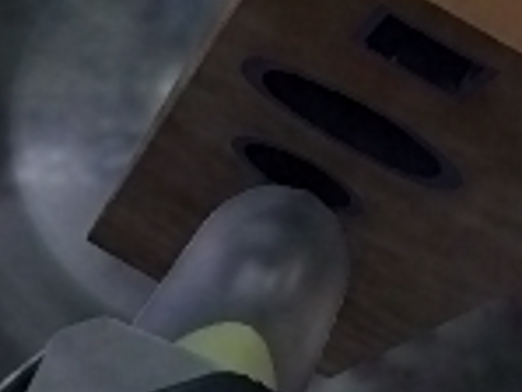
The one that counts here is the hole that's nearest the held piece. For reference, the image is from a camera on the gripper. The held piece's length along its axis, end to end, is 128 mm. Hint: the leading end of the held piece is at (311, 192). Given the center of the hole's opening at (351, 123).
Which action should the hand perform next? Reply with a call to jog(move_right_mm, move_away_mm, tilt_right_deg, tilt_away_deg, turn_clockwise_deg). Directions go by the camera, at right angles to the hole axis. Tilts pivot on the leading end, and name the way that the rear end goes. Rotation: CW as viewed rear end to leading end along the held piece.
jog(0.1, -2.1, 1, -22, 0)
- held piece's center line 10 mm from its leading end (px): (238, 319)
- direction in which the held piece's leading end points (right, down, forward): [0.46, -0.85, -0.25]
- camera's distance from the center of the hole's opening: 14.3 cm
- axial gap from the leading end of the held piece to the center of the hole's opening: 4.9 mm
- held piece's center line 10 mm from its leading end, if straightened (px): (240, 319)
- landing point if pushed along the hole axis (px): (346, 131)
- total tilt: 22 deg
